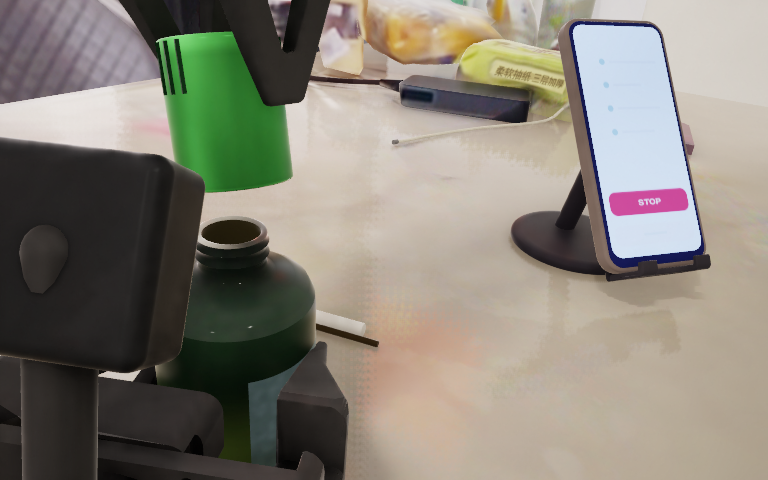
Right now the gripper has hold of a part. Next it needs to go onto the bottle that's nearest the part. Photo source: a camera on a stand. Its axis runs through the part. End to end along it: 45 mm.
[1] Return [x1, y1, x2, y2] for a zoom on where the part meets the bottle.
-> [0, 0, 400, 400]
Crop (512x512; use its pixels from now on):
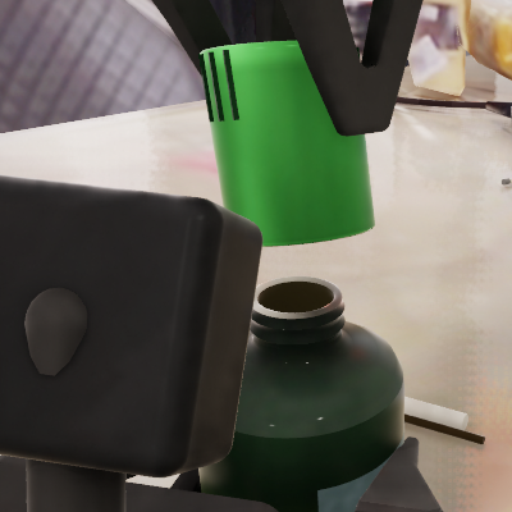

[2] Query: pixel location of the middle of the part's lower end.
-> [303, 233]

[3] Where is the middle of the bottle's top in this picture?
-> [296, 294]

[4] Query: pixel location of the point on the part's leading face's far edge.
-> [304, 223]

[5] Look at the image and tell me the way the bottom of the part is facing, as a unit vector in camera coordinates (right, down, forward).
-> [0.07, 0.96, 0.26]

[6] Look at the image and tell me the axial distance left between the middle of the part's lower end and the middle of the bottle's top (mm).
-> 21.1 mm

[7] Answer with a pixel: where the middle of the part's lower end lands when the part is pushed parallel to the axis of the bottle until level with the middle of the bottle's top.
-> [306, 306]

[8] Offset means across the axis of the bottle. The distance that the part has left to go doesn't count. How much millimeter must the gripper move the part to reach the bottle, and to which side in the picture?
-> 2.7 mm to the left

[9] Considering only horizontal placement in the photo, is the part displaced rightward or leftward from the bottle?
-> It's displaced rightward.

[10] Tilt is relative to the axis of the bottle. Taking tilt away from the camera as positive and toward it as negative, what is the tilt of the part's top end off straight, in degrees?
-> +13.9°

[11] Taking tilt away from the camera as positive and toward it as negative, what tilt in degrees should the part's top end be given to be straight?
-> -13.9°

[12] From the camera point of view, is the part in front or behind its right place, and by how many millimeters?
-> In front, 7.8 mm

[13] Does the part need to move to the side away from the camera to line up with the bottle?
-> Yes

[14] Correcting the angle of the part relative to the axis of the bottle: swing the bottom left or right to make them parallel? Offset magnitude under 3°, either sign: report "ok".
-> Left

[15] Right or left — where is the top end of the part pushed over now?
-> It is pushed over to the left.
